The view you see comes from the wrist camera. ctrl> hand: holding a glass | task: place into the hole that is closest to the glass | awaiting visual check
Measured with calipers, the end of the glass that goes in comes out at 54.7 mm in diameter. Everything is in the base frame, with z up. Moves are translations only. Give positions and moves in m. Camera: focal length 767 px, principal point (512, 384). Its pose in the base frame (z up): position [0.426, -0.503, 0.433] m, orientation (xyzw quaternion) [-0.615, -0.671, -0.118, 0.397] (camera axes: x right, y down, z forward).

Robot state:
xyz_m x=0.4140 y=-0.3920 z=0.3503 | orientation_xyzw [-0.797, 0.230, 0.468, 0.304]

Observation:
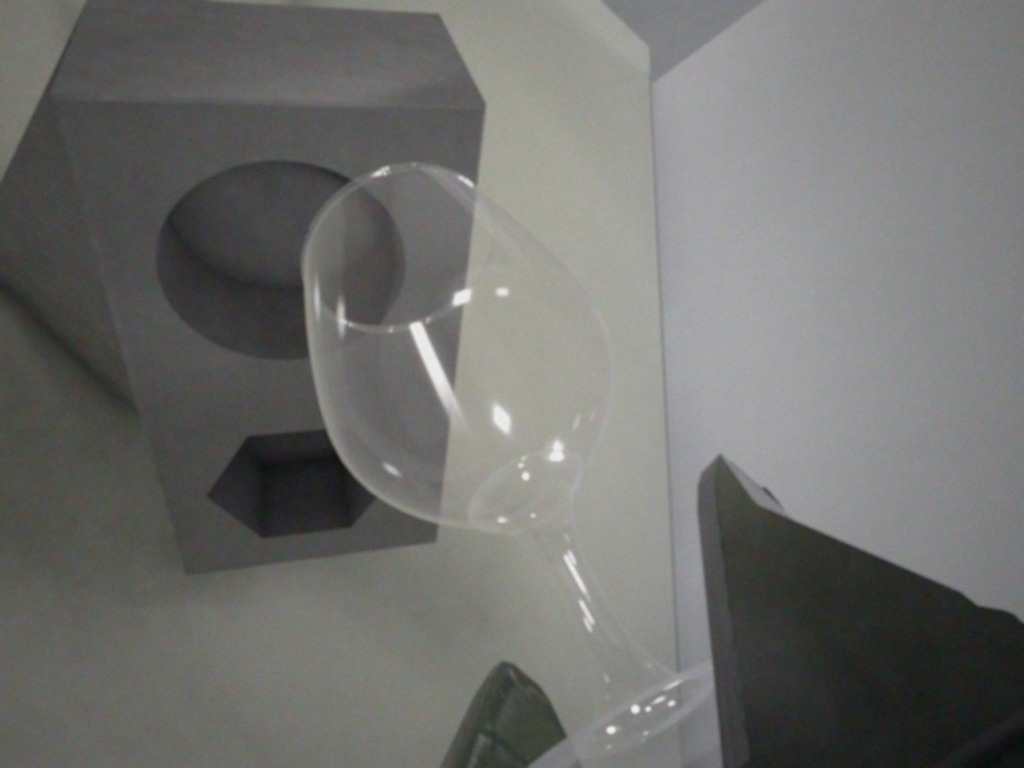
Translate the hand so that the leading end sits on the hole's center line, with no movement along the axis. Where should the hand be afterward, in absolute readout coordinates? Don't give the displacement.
x=0.4203 y=-0.4094 z=0.3306
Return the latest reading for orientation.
[-0.797, 0.230, 0.468, 0.304]
